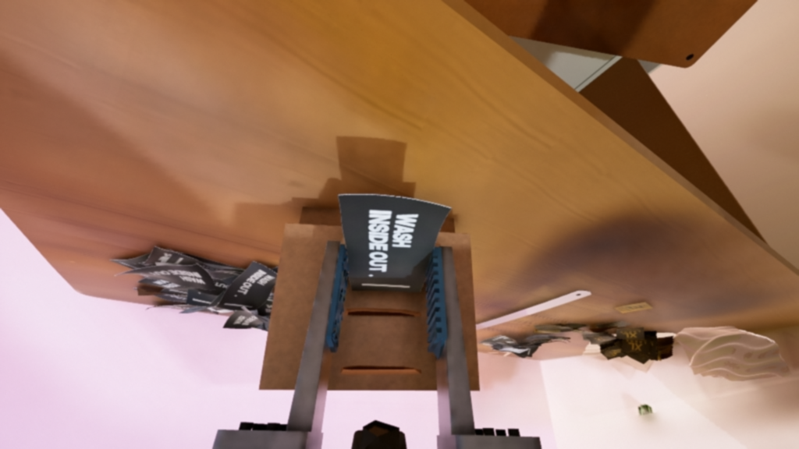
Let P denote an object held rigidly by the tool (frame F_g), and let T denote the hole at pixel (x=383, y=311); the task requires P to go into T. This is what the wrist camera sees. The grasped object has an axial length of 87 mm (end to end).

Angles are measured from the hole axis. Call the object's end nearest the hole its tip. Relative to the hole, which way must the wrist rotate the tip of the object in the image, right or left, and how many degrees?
Left, 2 degrees
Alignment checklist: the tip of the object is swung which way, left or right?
right
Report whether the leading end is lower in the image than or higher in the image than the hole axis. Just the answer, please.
higher
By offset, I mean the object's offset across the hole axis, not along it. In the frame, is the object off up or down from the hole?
up
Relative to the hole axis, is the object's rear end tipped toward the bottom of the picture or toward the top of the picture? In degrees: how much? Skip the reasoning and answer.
14 degrees up
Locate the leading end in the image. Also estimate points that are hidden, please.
[386, 291]
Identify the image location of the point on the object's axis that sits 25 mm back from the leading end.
[387, 273]
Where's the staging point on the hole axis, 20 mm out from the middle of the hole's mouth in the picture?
[386, 309]
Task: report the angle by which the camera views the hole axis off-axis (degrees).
6
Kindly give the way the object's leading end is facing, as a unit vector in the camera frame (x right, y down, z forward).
[-0.07, 0.56, 0.83]
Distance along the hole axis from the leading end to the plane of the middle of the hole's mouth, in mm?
Unclear when looking along the axis: probably 0 to 12 mm. A look from the side would settle it.
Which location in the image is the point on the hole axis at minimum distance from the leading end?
[384, 311]
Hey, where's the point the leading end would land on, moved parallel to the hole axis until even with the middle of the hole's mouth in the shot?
[385, 291]
